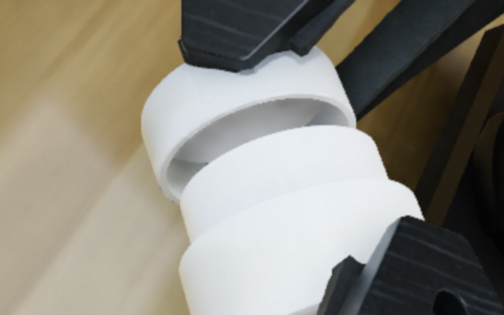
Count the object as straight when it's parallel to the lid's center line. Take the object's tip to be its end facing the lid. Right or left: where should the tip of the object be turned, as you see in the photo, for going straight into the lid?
left
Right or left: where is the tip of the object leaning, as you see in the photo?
right
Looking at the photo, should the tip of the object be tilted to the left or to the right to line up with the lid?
To the left.
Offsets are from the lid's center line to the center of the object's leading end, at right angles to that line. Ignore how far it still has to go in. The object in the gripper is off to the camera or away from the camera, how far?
To the camera, 14.5 mm.
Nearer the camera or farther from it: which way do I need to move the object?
Farther from it.
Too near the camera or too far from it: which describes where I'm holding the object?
Too near the camera.
